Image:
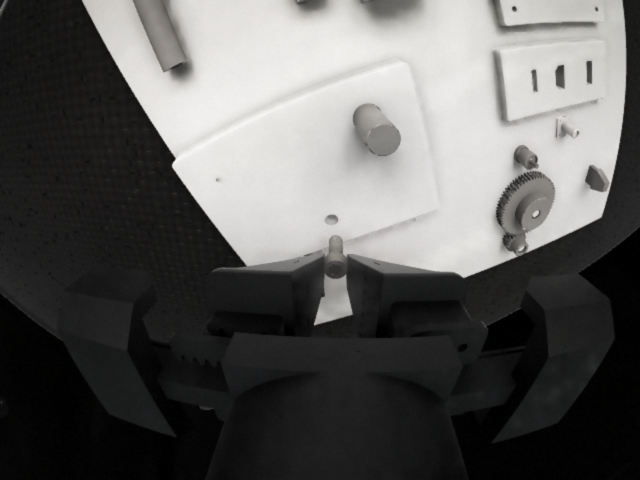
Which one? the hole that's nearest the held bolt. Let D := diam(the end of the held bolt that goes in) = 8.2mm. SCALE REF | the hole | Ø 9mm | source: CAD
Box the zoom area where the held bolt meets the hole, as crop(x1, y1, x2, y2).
crop(270, 200, 390, 320)
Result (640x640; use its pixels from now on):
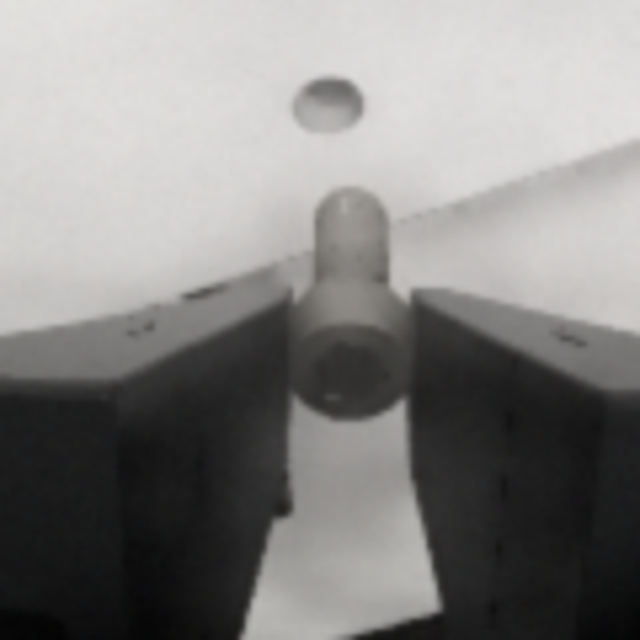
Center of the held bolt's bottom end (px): (351, 216)
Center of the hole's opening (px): (328, 107)
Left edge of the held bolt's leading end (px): (315, 220)
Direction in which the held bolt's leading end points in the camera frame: [0.05, -0.55, 0.84]
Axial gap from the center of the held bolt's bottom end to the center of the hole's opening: 23.3 mm
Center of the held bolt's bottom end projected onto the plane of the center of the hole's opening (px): (331, 95)

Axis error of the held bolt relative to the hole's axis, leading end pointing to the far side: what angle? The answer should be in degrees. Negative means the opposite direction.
8

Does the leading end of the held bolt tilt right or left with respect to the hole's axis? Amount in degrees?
Right, 5 degrees

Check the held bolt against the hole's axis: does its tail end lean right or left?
Left

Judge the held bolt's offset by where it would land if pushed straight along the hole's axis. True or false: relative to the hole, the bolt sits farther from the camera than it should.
False
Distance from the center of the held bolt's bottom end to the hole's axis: 1.9 mm
